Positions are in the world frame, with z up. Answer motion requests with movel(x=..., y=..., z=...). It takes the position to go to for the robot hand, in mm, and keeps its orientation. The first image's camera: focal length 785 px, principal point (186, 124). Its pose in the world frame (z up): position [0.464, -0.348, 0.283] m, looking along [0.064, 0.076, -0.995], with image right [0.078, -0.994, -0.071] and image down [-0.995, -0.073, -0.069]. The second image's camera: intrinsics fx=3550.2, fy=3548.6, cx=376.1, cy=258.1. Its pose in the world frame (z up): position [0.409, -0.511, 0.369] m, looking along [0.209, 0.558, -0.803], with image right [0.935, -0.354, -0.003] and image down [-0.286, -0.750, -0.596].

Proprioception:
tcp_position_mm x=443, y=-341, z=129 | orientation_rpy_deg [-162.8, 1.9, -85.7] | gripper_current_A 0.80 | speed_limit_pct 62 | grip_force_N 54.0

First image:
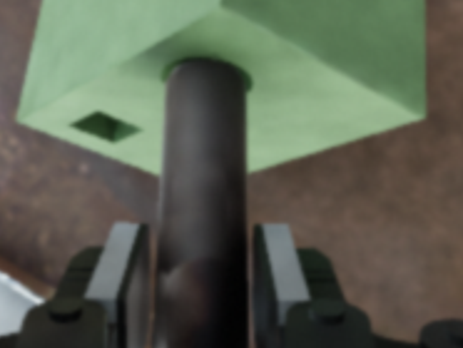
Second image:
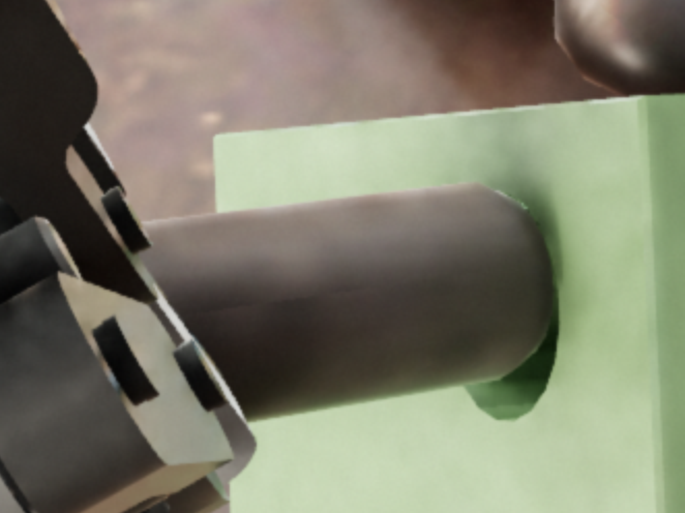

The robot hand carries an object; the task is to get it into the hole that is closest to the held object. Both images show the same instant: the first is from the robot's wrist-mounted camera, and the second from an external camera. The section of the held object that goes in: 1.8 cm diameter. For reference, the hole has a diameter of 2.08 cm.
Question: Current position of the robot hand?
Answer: x=443, y=-341, z=129
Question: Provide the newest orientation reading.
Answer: [-162.8, 1.9, -85.7]
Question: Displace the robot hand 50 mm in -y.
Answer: movel(x=443, y=-391, z=129)
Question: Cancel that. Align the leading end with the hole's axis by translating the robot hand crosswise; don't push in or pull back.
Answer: movel(x=442, y=-341, z=125)
